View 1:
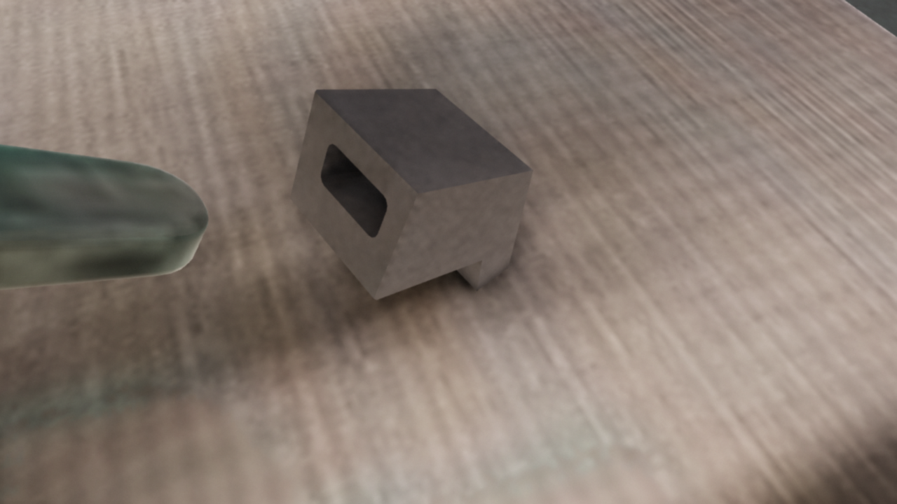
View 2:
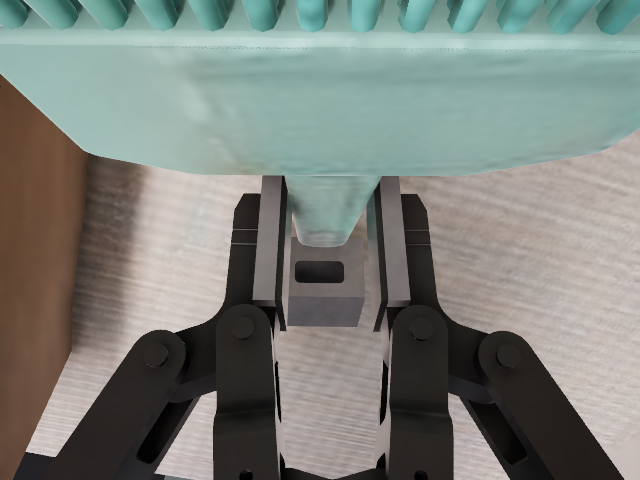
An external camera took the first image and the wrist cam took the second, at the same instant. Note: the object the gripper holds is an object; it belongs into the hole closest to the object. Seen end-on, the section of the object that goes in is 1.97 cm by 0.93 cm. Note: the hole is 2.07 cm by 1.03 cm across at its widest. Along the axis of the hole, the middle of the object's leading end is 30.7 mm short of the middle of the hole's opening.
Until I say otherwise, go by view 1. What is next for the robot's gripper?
Tilt the object's rear end 11° down in the image and 11° farther from the camera, pivoting on its leading end. Then guide it straight in.
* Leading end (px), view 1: (195, 218)
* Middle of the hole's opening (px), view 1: (352, 190)
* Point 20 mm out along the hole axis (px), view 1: (258, 206)
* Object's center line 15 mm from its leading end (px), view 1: (88, 215)
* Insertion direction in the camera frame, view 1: [0.68, -0.23, 0.70]
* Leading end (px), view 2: (322, 236)
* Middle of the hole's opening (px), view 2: (319, 271)
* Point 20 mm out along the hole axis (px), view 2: (321, 249)
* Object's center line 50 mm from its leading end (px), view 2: (328, 195)
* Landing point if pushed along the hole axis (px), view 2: (319, 271)
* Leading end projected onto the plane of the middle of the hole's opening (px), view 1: (351, 190)
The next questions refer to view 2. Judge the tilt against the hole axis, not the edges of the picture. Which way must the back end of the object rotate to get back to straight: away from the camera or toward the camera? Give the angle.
Away from the camera, 16°
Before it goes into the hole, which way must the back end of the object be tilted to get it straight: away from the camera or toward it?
The back end must be tilted 16° away from the camera.
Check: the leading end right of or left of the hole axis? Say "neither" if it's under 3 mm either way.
neither
